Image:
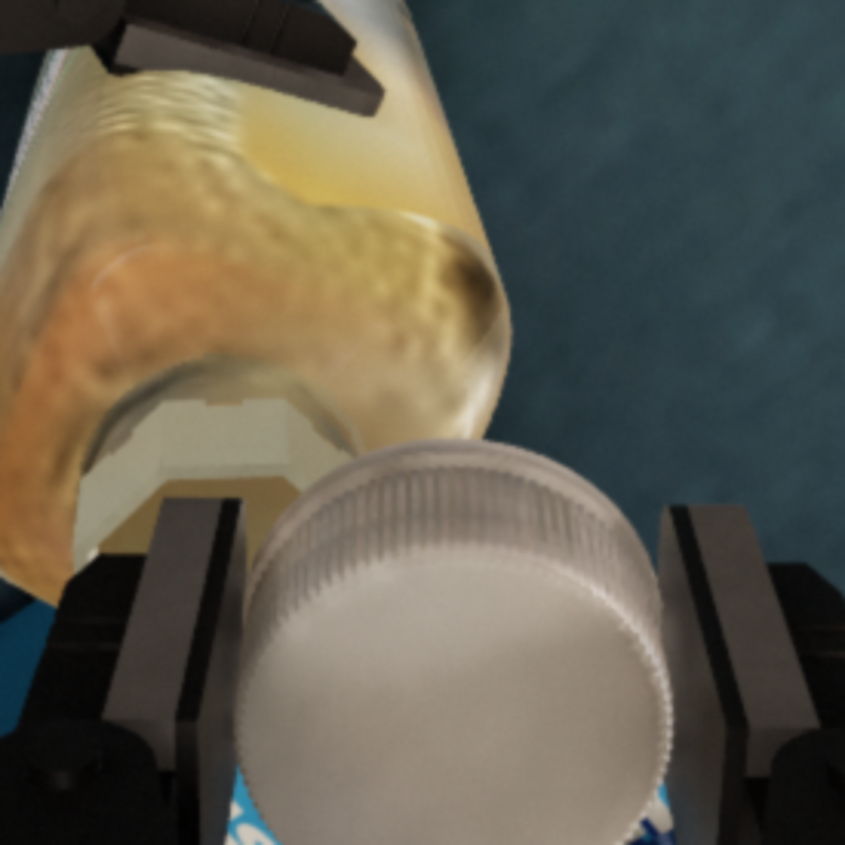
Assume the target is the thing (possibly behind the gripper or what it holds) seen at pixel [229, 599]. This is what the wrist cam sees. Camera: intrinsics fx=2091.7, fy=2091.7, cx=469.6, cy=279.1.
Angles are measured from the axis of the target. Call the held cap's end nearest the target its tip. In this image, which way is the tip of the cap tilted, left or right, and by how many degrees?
Right, 5 degrees
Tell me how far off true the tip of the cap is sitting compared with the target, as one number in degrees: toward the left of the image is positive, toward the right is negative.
-5°
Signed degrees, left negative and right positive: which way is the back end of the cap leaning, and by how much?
-5°
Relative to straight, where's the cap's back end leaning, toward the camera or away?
It's leaning toward the camera.
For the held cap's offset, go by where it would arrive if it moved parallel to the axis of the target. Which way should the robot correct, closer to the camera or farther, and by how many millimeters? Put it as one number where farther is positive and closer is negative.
+6.2 mm
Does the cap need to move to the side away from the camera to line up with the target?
Yes
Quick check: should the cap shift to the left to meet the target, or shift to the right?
It should shift to the left.
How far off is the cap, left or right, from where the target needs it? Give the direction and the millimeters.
19.8 mm right
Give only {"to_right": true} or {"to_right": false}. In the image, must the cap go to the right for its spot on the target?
{"to_right": false}
